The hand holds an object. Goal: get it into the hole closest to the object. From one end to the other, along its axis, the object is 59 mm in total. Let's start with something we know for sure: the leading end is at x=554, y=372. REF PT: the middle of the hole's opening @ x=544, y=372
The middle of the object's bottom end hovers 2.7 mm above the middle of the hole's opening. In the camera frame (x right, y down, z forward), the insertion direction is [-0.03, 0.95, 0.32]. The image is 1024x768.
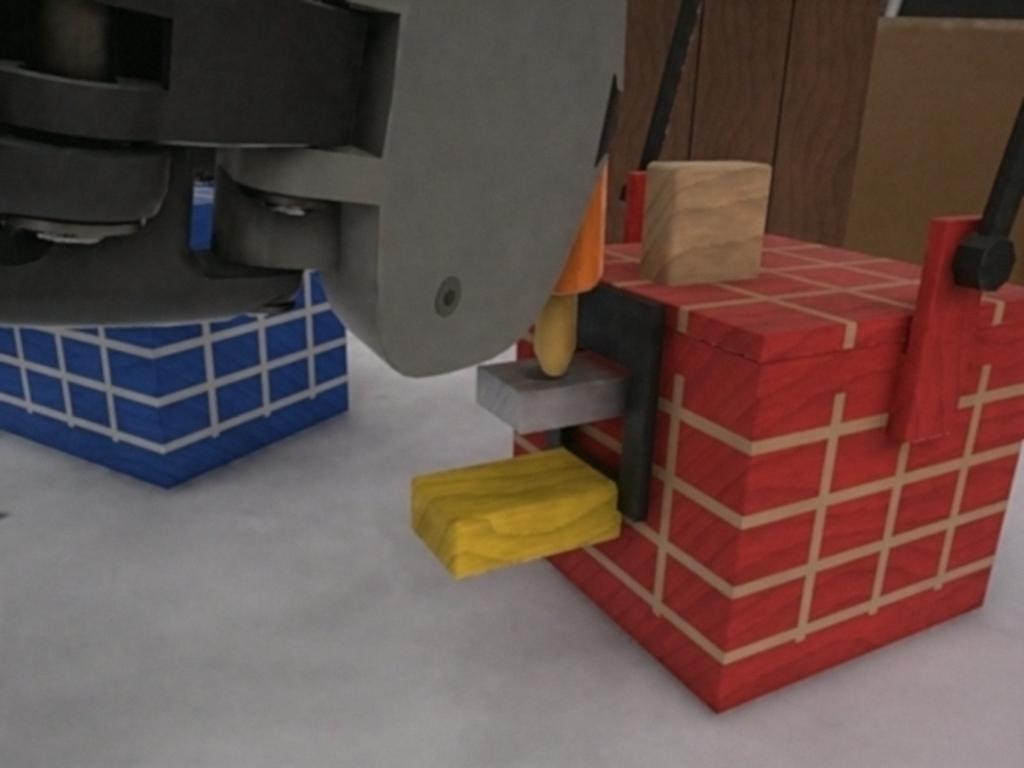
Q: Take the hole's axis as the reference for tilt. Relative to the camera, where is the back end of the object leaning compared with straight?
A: Toward the camera
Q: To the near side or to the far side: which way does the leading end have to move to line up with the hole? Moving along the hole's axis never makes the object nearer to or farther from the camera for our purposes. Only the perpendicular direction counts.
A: Far side
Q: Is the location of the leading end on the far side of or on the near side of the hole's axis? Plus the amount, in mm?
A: Near side, 8.3 mm
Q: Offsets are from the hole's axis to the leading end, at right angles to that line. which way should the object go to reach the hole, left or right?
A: left
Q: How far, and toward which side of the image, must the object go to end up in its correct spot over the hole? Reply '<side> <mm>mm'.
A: left 1.6mm
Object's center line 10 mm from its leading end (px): x=555, y=313
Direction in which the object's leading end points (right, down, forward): [0.00, 0.90, 0.43]
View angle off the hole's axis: 72 degrees
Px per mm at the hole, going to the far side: 1.8
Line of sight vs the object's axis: 66 degrees
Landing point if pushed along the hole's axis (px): x=553, y=388
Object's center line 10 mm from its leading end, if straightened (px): x=557, y=310
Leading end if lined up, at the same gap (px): x=545, y=356
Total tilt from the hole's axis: 7 degrees
